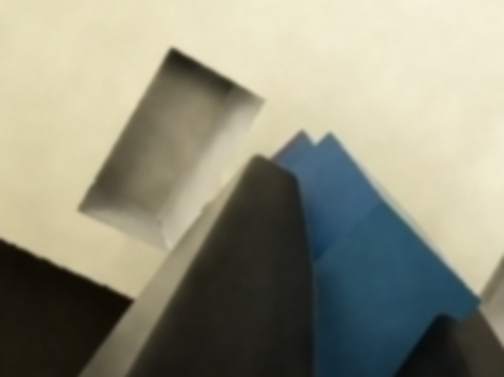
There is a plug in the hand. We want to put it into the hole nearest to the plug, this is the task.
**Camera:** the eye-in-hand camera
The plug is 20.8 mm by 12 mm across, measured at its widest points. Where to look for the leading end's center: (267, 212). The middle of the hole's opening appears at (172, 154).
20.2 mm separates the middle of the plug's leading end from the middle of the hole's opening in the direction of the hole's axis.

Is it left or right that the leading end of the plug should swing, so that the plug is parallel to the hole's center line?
left
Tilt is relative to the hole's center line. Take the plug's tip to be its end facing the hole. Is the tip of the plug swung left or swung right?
It's swung right.
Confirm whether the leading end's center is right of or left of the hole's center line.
right
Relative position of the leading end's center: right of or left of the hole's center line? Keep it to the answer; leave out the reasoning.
right
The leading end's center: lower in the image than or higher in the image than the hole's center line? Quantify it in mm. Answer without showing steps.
lower, 1 mm
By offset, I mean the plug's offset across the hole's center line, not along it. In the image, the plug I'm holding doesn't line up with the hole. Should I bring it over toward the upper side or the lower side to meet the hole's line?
upper
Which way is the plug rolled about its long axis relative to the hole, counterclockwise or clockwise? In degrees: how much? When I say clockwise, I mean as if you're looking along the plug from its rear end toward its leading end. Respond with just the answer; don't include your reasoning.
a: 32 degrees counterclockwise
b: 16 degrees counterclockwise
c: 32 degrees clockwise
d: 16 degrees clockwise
d
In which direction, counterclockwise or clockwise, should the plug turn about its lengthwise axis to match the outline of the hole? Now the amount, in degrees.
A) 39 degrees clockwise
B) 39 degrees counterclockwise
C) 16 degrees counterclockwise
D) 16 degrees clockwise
C
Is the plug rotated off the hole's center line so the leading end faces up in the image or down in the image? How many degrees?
up, 4 degrees
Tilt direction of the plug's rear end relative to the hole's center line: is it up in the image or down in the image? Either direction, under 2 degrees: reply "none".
down
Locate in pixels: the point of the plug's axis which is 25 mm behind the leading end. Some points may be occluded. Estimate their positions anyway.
(324, 336)
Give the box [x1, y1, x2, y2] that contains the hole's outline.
[76, 46, 266, 257]
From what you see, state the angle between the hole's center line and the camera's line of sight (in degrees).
16 degrees
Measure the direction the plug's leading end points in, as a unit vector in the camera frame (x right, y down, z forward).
[-0.23, -0.30, 0.93]
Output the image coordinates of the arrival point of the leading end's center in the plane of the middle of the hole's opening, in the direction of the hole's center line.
(228, 161)
